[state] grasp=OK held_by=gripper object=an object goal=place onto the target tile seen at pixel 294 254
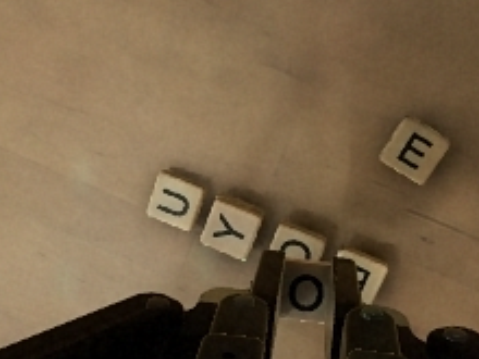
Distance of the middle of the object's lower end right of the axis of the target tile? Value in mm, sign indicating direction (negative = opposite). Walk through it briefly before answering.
Leading end at [306, 288], target tile at [294, 254]
Gap along the axis ≈ 31.0 mm
Pushed straight on, it lands at [315, 254]
Its miss has a component of 20.3 px right
Scale that way ≈ 2.69 px/mm
Offset = 20.3 / 2.69 = 7.5 mm
Final answer: 7.5

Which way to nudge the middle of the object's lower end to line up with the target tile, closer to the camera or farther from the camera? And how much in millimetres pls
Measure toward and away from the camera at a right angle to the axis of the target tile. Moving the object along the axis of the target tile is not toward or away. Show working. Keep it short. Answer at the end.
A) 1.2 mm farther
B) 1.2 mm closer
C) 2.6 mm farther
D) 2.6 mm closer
Leading end at [306, 288], target tile at [294, 254]
Gap along the axis ≈ 31.0 mm
Pushed straight on, it lands at [315, 254]
Its miss has a component of 6.5 px closer to the camera
Scale that way ≈ 2.52 px/mm
Offset = 6.5 / 2.52 = 2.6 mm
Final answer: C

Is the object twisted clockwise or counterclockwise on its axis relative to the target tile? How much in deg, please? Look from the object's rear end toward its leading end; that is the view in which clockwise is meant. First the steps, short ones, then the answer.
Across its leading end, its midline runs from [276, 285] to [335, 292]
Matched to the target tile, that would run from [278, 277] to [333, 300]
So it's rolled about 16° counterclockwise
Final answer: 16° counterclockwise

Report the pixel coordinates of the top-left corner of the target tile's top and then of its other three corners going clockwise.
[279, 222], [327, 242], [308, 286], [261, 266]

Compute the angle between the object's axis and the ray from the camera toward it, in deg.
15
